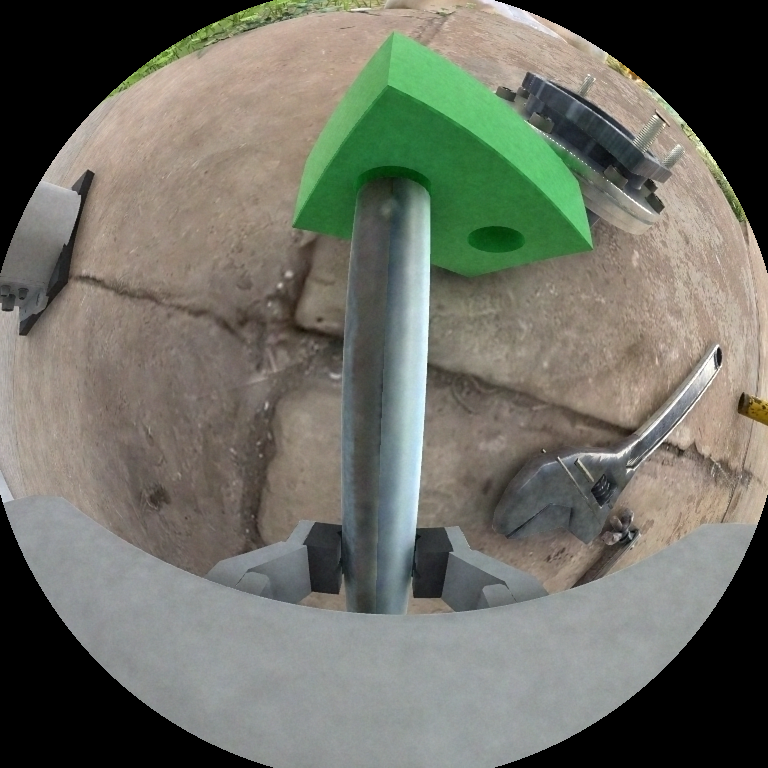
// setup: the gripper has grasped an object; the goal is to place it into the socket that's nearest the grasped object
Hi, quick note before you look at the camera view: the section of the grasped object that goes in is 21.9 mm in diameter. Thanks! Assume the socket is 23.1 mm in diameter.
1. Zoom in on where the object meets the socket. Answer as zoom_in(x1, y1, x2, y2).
zoom_in(160, 130, 500, 470)
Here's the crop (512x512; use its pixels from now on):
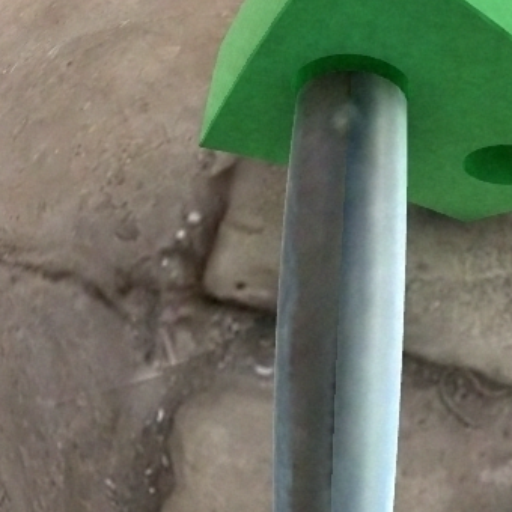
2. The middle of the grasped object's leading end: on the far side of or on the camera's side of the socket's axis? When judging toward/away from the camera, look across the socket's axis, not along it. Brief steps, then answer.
Leading end at (351, 101), socket at (351, 91)
Gap along the axis ≈ 0.7 mm
Pushed straight in, it lands at (351, 98)
Its miss has a component of 7.6 px away from the camera
Scale that way ≈ 2.83 px/mm
Offset = 7.6 / 2.83 = 2.7 mm
=> far side
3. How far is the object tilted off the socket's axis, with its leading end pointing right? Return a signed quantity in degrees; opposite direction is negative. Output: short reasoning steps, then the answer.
Leading end at (351, 101)
50 mm back along its center line: (342, 352)
If it were straight, that would be at (338, 351)
The difference has a component of 4.5 px right
At about 5.83 px/mm, that's 4.5 / 5.83 = 0.8 mm
Its back end leans asin(0.8 / 50) = 1° that way, so its leading end points left
=> -1
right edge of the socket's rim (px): (411, 96)
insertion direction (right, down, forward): [0.05, -1.00, -0.06]
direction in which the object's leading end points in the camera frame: [0.04, -1.00, -0.05]
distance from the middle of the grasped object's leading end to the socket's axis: 2.7 mm
